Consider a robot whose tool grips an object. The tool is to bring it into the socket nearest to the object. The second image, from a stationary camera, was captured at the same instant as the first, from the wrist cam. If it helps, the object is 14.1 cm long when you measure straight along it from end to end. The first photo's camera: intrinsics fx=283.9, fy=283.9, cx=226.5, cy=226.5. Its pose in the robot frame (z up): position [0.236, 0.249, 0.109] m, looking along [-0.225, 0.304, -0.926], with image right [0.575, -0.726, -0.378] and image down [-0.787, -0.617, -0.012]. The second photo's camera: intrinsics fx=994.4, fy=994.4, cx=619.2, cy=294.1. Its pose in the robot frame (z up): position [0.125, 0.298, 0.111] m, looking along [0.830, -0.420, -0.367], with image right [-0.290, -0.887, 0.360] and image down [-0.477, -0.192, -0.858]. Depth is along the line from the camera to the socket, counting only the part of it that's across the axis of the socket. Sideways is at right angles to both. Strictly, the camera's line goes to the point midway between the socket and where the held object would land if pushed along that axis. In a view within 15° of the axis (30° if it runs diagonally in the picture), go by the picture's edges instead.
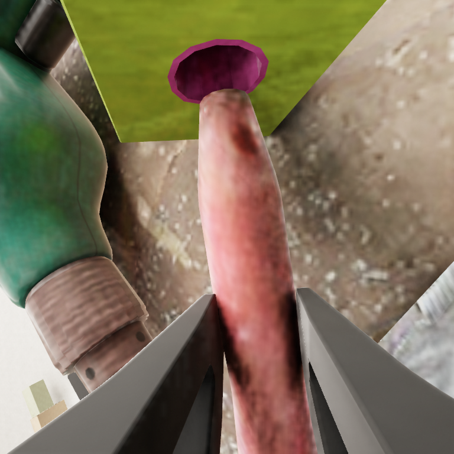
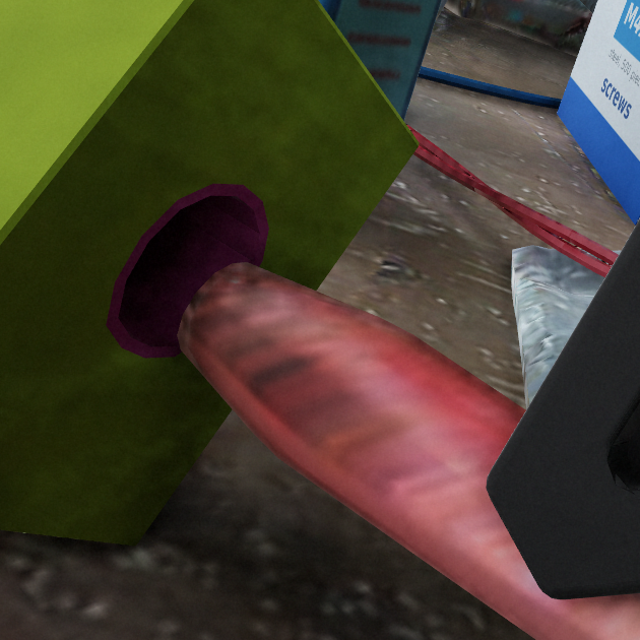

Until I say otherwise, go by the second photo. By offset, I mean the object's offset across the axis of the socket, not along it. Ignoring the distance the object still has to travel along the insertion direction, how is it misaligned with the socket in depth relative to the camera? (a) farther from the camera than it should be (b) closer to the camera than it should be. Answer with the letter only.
a

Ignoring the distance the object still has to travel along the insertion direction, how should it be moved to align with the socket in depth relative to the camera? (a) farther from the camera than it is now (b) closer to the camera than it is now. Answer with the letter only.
b

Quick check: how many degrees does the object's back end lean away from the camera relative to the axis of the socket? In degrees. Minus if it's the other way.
1

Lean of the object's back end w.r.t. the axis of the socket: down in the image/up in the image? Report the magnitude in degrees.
down, 1 deg
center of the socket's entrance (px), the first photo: [217, 77]
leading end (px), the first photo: [223, 103]
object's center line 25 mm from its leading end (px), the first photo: [238, 203]
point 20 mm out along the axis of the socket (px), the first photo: [228, 158]
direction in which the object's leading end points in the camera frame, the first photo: [-0.14, -0.99, 0.04]
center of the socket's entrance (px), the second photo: [193, 272]
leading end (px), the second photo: [219, 308]
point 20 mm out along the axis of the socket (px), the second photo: [312, 348]
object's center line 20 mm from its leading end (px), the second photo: [338, 390]
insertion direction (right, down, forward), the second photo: [-0.84, -0.47, 0.27]
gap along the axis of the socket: 5.3 mm
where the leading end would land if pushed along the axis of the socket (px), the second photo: [189, 289]
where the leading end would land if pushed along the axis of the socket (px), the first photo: [221, 82]

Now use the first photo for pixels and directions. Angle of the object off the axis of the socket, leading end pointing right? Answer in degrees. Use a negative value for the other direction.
-1

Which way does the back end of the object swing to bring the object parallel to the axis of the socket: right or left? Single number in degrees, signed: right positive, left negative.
-1
